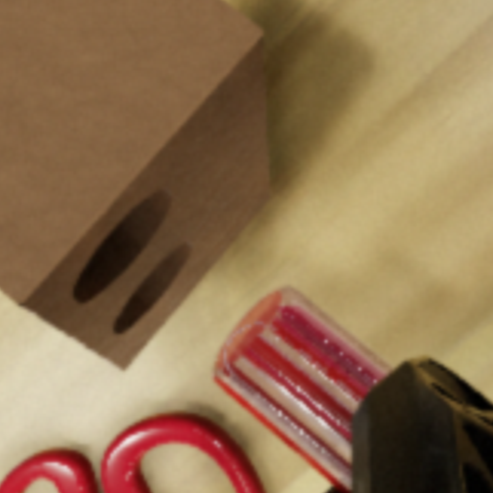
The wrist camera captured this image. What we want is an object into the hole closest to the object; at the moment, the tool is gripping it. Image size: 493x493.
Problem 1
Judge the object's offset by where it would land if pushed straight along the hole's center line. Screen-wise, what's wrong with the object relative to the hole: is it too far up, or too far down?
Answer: It's too far up on the screen.
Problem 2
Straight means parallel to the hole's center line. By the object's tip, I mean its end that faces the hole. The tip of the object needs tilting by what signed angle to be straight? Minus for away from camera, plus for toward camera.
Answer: +7°
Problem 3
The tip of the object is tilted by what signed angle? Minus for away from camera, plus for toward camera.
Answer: -7°
